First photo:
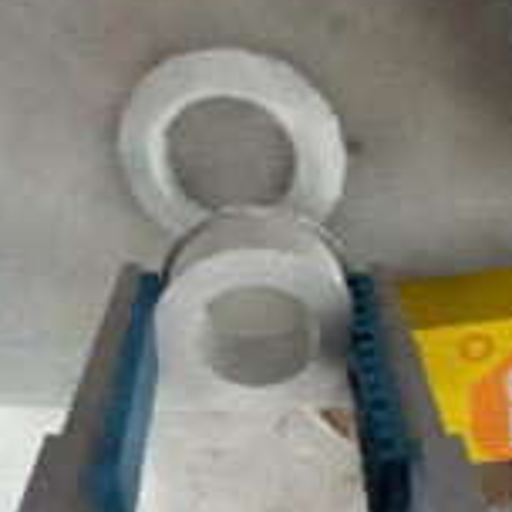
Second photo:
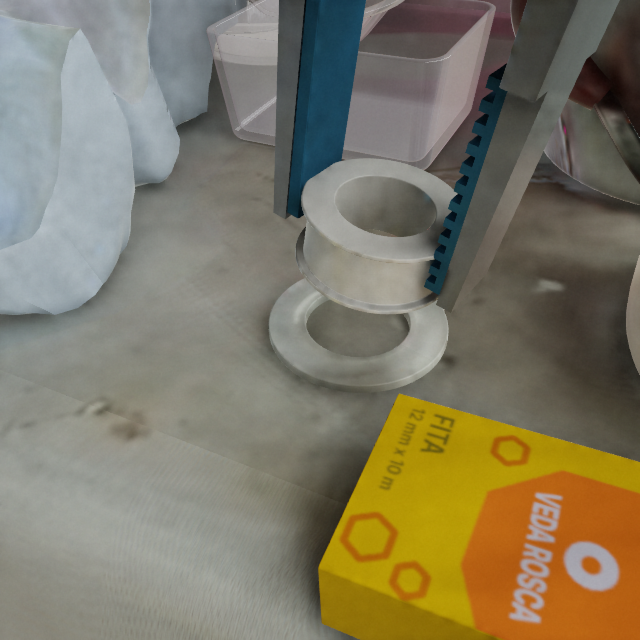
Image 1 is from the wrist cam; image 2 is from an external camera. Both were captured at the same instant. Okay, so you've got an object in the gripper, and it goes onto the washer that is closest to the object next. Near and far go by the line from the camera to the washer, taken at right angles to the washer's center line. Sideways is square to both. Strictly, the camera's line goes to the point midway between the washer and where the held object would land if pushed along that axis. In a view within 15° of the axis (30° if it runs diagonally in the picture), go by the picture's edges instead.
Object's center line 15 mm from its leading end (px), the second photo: x=385, y=206
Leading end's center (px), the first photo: x=256, y=290
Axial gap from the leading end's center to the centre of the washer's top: 33.1 mm
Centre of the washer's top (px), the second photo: x=357, y=319
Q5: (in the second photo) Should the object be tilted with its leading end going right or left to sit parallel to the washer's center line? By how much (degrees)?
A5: Right, 9°
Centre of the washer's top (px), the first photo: x=227, y=157
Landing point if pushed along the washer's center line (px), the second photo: x=371, y=361
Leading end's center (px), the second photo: x=373, y=259
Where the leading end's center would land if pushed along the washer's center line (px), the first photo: x=281, y=209
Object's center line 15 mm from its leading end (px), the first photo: x=255, y=337
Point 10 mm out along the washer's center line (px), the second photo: x=357, y=292
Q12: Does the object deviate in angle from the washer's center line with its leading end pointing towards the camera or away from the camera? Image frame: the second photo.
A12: Away
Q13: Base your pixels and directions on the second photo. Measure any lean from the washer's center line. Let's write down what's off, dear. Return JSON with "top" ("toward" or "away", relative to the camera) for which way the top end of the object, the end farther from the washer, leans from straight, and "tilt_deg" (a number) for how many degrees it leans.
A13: {"top": "toward", "tilt_deg": 5}
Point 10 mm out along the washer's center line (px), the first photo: x=217, y=176
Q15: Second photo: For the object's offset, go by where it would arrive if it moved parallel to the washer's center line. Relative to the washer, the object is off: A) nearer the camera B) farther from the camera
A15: A
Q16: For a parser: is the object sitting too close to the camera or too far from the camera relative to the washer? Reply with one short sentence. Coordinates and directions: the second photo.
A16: It is too close to the camera.
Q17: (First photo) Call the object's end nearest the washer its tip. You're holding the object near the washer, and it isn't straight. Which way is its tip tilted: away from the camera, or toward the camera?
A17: away
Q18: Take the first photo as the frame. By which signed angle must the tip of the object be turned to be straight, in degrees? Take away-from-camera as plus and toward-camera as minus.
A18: -4°
